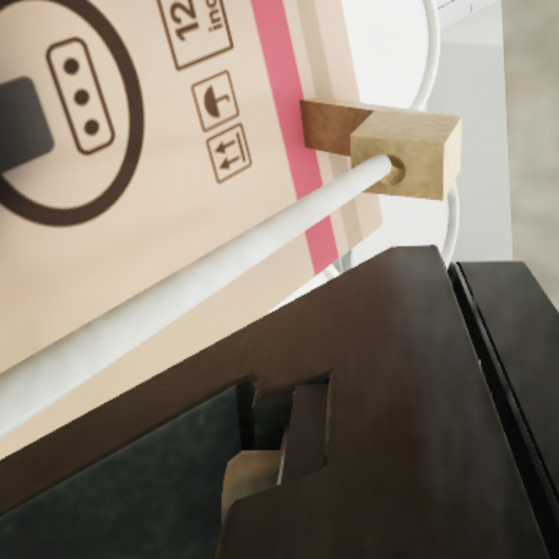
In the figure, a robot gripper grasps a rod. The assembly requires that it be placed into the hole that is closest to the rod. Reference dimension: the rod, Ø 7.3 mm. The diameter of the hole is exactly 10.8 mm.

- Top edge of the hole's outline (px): (390, 154)
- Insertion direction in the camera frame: [0.35, -0.35, 0.87]
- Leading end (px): (380, 165)
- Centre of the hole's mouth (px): (389, 170)
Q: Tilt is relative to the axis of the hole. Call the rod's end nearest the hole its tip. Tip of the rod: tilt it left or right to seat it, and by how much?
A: Left by 3°
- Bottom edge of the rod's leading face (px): (379, 176)
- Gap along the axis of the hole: 2.5 mm
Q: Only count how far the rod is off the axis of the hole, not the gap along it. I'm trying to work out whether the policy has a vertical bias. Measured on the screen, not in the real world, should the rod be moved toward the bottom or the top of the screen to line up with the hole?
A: Bottom
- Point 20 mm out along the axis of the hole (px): (372, 193)
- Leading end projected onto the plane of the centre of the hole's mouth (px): (382, 162)
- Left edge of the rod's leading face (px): (370, 163)
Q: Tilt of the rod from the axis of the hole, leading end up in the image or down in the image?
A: Down
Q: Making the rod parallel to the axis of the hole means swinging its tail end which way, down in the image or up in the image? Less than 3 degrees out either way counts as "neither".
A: Down
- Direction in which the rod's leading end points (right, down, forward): [0.39, -0.19, 0.90]
